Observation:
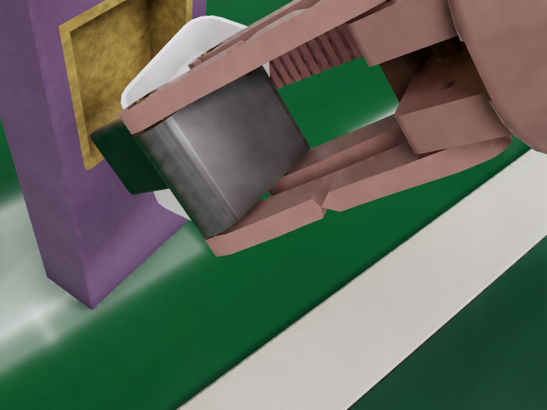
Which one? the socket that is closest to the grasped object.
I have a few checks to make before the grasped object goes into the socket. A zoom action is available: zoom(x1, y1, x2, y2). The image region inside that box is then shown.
zoom(0, 0, 310, 310)
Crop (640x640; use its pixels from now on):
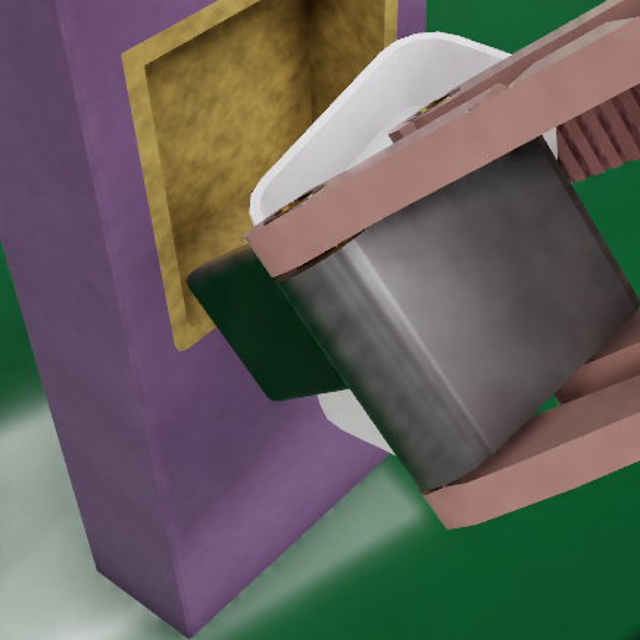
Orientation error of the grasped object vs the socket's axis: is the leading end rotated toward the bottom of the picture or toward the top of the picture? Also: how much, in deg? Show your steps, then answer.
Leading end at (352, 226)
10 mm back along its center line: (407, 249)
If it were straight, that would be at (404, 256)
The difference has a component of 8.1 px toward the top of the picture
At about 6.72 px/mm, that's 8.1 / 6.72 = 1.2 mm
Its rear end leans asin(1.2 / 10) = 7° that way, so its leading end points toward the bottom of the picture
=> 7° down
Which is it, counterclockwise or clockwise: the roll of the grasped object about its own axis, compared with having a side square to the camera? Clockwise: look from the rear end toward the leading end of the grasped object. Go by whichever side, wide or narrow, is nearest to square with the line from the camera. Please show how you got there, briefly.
Across its leading end, its midline runs from (280, 309) to (419, 150)
Square to the camera, that would run from (308, 338) to (397, 112)
So it's rolled about 34° clockwise
=> Clockwise
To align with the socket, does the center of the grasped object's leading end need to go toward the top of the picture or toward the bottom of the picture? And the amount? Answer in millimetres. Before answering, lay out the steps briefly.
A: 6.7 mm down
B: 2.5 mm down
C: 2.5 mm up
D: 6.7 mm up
Leading end at (352, 226), socket at (283, 136)
Gap along the axis ≈ 17.7 mm
Pushed straight in, it lands at (265, 175)
Its miss has a component of 43.2 px toward the bottom of the picture
Scale that way ≈ 6.47 px/mm
Offset = 43.2 / 6.47 = 6.7 mm
=> D
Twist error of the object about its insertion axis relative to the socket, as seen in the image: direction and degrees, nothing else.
counterclockwise 10°
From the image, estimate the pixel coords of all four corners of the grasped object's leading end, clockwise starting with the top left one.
(396, 34), (437, 246), (312, 400), (240, 199)
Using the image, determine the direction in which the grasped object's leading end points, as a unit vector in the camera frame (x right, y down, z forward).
[-0.87, -0.39, 0.31]
